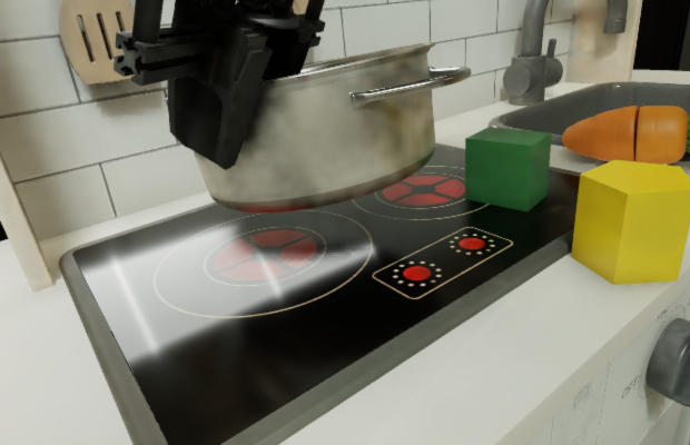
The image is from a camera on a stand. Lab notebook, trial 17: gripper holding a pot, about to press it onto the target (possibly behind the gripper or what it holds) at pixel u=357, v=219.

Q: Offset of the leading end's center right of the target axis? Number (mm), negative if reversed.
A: -13.9

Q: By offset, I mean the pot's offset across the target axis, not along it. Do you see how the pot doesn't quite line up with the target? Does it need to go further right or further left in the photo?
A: It needs to go further right.

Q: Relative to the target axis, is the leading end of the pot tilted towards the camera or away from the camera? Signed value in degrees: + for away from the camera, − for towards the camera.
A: -4

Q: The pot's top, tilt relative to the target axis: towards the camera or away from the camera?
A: Away

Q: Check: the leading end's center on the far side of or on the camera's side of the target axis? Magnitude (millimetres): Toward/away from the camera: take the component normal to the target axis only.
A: 17.1 mm to the camera's side

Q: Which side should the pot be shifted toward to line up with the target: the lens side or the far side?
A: the far side

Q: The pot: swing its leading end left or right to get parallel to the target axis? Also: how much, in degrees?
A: 5 deg left

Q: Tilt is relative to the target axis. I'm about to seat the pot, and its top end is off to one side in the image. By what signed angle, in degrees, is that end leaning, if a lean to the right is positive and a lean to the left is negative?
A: -5°
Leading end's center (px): [325, 177]
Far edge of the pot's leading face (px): [326, 156]
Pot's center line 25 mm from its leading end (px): [314, 128]
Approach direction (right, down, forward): [0.09, 0.90, 0.42]
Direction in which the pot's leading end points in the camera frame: [0.19, 0.92, 0.35]
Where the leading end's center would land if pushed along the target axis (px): [333, 236]
